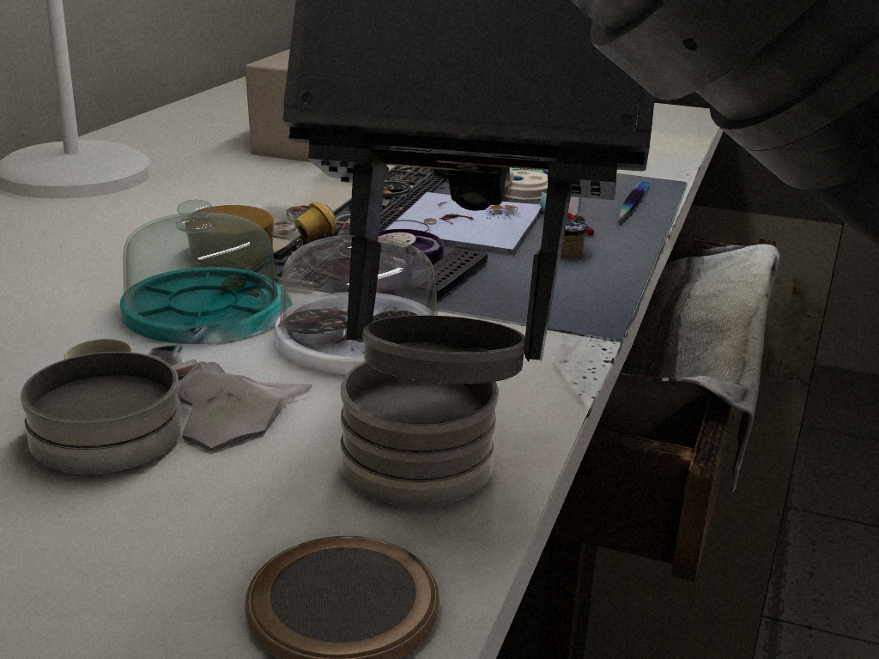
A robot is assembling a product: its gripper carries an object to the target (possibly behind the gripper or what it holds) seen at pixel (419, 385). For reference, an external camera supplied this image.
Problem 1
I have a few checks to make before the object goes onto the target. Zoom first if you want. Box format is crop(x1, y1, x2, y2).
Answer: crop(270, 200, 630, 560)
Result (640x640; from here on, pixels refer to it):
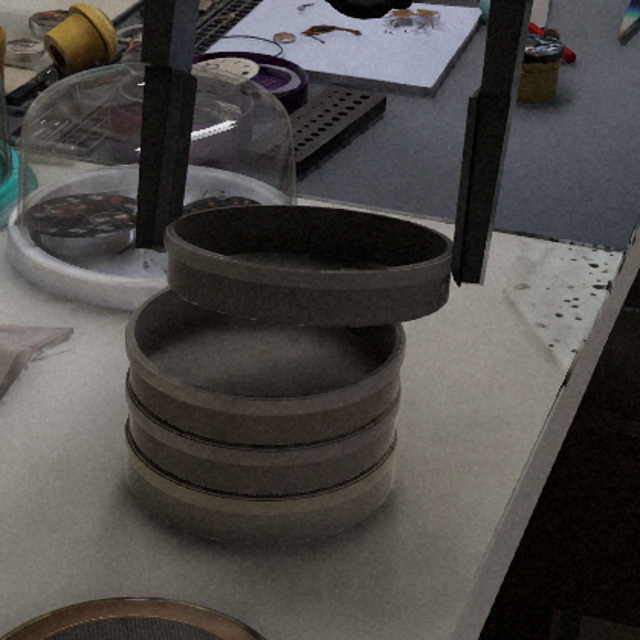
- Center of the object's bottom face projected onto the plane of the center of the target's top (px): (305, 350)
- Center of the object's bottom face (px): (307, 288)
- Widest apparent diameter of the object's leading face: 282 px
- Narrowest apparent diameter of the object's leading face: 70 px
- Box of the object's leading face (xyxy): [167, 255, 448, 327]
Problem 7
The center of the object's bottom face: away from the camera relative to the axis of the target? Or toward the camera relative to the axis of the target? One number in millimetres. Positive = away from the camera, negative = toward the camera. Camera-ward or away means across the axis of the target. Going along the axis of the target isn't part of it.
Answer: -9.7
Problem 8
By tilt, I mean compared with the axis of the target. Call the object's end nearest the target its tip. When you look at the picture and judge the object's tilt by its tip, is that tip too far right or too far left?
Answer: The tip is too far left.
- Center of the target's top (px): (266, 329)
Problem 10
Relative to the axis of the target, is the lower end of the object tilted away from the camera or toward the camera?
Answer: Toward
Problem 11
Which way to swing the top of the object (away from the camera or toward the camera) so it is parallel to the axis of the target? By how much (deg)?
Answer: 12° toward
